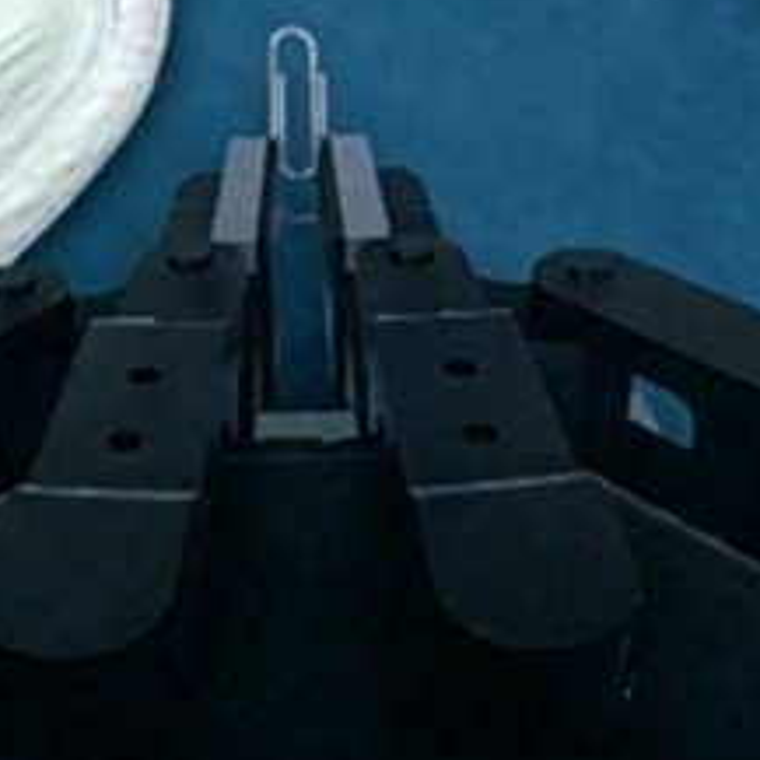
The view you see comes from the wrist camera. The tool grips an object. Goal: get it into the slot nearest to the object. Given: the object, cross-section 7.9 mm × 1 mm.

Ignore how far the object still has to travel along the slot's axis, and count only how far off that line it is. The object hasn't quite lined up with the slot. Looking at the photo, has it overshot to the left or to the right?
It has overshot to the right.
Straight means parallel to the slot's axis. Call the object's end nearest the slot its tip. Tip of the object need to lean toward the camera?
No
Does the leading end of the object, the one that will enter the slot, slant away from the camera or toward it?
toward
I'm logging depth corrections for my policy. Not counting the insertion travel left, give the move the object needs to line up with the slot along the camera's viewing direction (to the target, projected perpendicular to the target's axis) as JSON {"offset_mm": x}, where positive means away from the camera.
{"offset_mm": -7.8}
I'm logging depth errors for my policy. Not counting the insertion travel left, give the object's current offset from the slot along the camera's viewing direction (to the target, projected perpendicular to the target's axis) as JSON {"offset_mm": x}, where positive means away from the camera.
{"offset_mm": 7.8}
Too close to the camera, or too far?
Too far.
